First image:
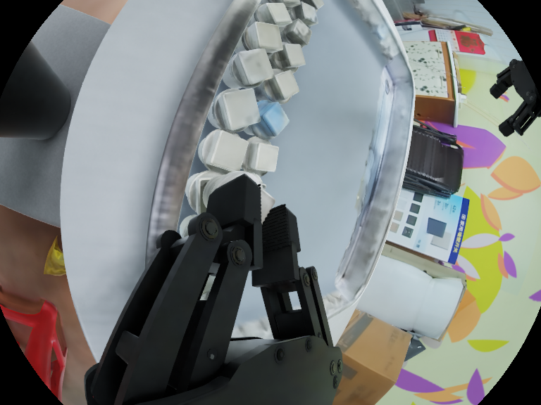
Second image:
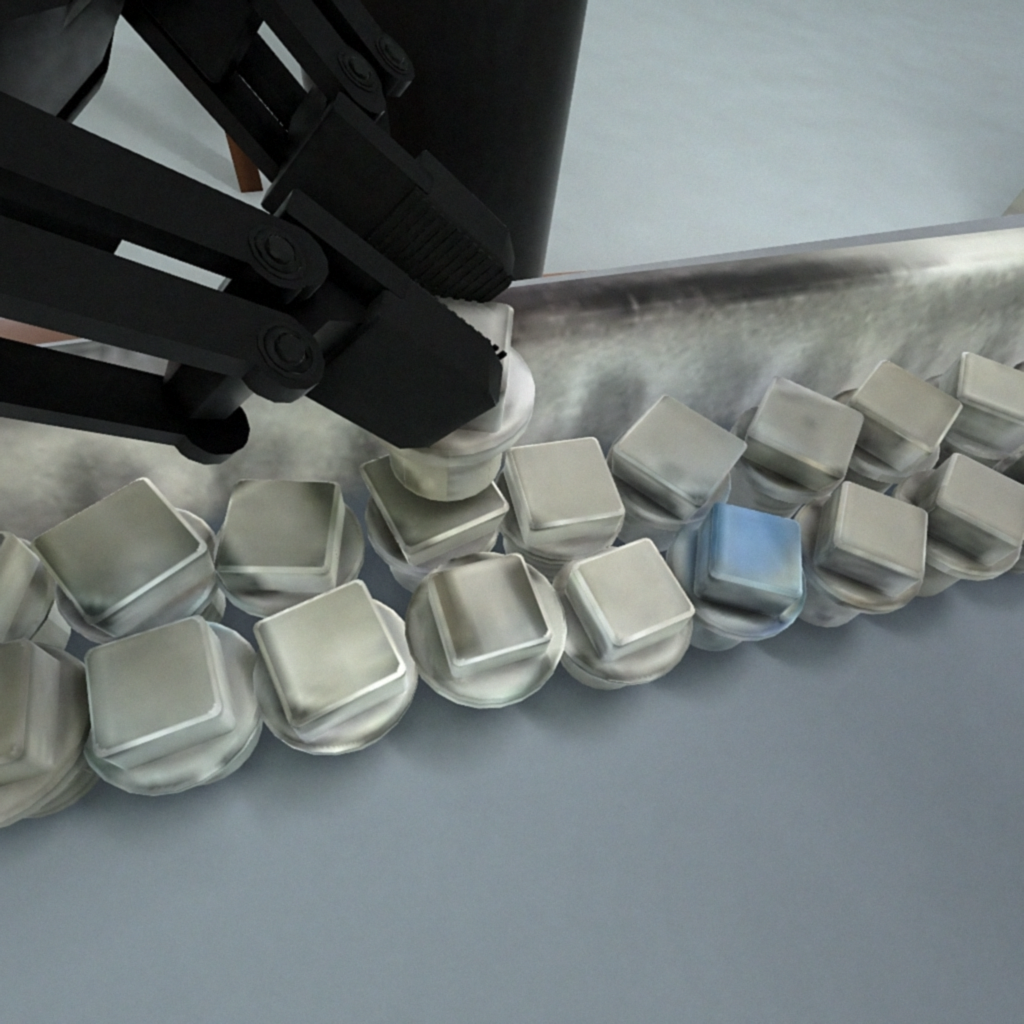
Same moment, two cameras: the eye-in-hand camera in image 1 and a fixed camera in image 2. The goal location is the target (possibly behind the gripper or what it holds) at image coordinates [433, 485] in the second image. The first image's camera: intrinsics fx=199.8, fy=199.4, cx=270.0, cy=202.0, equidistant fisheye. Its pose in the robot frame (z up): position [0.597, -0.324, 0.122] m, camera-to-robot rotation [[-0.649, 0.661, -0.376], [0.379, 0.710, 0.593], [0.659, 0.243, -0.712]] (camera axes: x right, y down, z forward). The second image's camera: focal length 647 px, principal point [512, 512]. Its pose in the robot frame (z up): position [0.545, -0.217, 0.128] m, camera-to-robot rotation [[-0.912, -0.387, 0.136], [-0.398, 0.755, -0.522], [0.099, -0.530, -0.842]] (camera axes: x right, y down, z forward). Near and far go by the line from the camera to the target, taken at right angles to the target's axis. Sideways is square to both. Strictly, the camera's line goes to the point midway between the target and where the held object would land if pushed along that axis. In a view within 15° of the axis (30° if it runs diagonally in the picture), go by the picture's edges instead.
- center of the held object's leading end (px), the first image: [219, 194]
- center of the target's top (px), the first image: [217, 197]
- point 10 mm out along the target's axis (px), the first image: [226, 202]
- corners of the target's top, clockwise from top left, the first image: [198, 178], [235, 176], [233, 213], [199, 219]
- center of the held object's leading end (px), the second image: [445, 457]
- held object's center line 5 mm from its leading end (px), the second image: [446, 440]
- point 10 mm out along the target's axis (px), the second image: [433, 451]
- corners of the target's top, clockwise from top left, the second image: [355, 463], [458, 424], [513, 507], [405, 554]
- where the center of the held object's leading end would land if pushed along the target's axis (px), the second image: [445, 474]
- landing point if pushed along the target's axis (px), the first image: [215, 192]

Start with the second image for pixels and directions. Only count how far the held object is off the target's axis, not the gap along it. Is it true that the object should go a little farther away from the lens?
No

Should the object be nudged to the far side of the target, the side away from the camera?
No

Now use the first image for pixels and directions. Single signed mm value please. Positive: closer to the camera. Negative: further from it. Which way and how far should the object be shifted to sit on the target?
-2

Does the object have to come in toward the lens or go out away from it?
out
